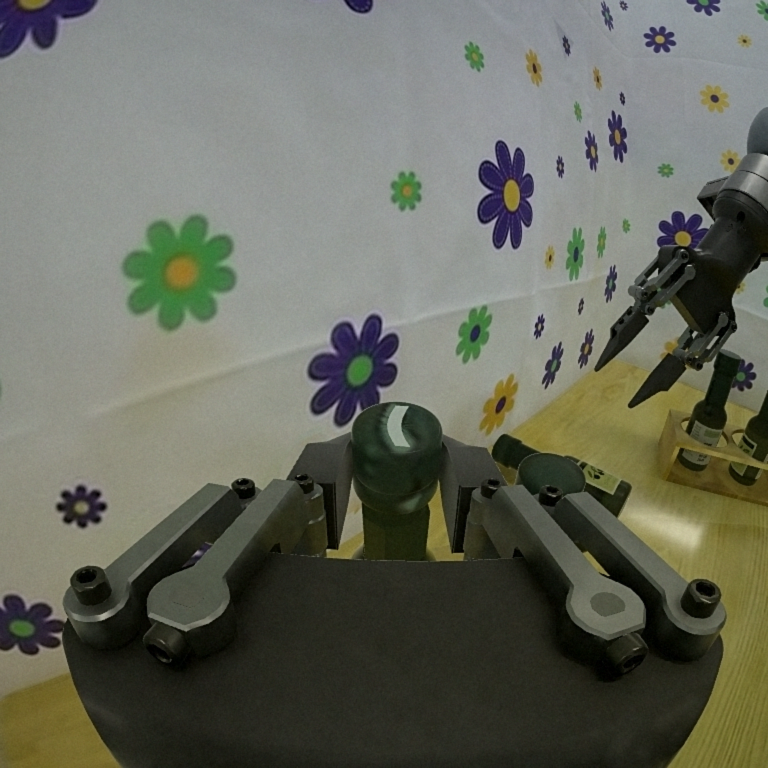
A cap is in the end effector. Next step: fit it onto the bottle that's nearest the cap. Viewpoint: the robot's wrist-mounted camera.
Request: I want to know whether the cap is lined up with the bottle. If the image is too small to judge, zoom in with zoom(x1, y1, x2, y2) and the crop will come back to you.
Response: zoom(290, 370, 490, 570)
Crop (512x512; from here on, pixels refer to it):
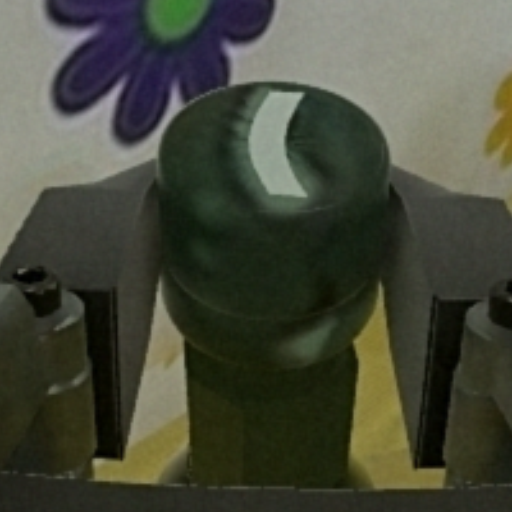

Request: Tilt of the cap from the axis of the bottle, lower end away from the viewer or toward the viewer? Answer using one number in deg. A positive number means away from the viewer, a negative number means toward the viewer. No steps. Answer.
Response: 5

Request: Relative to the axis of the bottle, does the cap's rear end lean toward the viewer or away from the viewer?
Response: Toward

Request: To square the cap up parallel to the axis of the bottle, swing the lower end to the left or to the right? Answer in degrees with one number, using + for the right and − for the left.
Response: 1

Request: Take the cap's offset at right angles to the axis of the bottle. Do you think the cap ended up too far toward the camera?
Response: No

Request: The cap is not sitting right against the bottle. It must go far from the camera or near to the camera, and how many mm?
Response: Near to the camera, by 6.3 mm.

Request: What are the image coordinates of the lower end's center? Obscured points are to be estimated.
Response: [269, 294]

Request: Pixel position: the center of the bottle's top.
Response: [268, 345]

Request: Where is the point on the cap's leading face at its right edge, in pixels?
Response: [374, 296]

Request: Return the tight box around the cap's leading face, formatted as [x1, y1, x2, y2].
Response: [163, 225, 374, 375]

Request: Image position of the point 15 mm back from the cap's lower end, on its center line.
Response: [271, 219]

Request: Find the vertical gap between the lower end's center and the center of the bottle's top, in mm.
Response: 4.4 mm

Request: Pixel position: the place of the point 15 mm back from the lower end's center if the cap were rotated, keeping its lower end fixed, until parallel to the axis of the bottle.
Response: [270, 213]

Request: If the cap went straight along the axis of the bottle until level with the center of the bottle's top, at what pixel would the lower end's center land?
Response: [268, 316]
